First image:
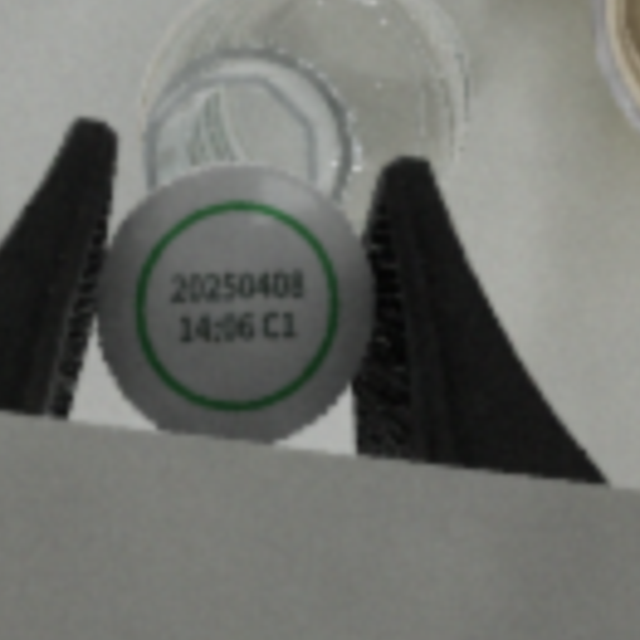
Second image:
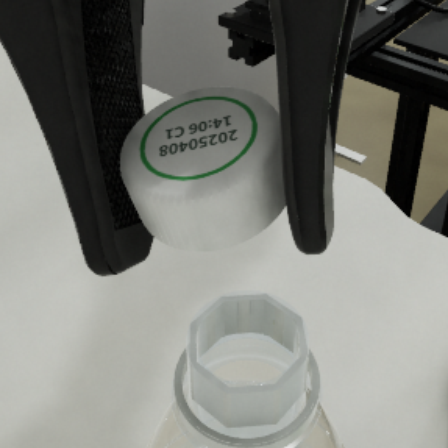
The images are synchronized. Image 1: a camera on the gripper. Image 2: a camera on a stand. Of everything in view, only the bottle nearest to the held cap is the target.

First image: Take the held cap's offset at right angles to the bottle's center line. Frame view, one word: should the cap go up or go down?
up

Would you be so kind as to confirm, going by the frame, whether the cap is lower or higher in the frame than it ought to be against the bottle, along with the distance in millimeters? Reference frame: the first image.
Lower, 12.1 mm

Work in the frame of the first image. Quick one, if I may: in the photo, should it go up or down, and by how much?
Up, 12.1 mm

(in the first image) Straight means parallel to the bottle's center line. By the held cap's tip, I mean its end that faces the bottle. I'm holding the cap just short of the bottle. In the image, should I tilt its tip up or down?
Up

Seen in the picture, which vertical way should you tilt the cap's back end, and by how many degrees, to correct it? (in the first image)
Down, 7°

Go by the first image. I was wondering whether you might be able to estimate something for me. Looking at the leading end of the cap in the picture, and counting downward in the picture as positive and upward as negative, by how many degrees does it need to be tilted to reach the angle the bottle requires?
-7°

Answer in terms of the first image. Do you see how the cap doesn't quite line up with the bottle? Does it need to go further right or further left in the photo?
It needs to go further left.

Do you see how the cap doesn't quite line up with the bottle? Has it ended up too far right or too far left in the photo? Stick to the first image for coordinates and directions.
It's ended up too far right.

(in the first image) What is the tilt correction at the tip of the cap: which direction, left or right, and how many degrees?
Right, 13°
